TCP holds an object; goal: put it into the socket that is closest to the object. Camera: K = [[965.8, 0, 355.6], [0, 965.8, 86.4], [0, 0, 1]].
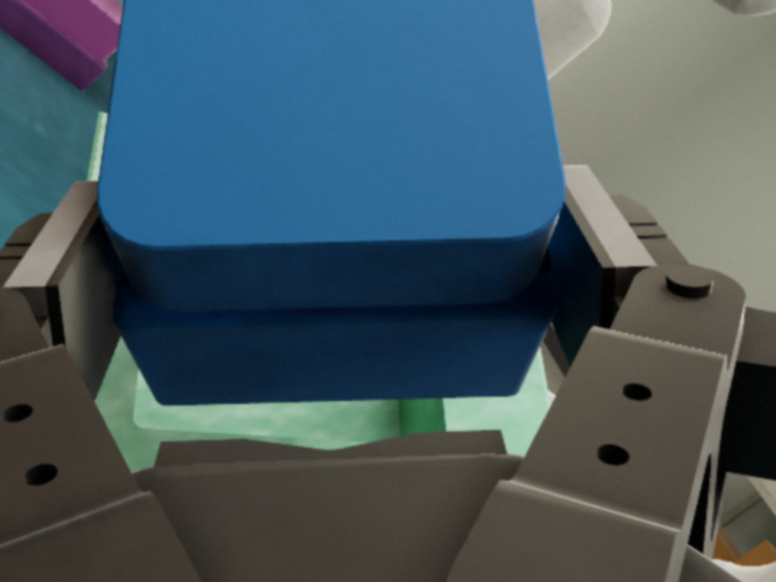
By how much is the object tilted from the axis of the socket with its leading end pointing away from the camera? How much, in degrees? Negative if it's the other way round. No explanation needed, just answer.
+11.2

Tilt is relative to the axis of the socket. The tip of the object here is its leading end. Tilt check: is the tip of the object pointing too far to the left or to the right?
right

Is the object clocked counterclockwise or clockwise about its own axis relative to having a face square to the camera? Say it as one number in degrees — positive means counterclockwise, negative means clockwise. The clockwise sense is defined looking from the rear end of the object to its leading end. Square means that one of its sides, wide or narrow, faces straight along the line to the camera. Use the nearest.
-0.6

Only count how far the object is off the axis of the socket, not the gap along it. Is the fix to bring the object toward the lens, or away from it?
Away from the lens, 8 mm.

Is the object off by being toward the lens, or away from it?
Toward the lens, 8 mm.
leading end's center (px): (335, 234)
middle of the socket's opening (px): (296, 293)
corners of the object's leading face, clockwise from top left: (181, 100), (484, 93), (522, 396), (153, 406)
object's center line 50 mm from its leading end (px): (331, 88)
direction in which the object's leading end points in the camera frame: [0.00, 0.57, 0.82]
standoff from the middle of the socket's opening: 39 mm
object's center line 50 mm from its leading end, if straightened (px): (410, 66)
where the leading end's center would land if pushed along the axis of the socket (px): (294, 327)
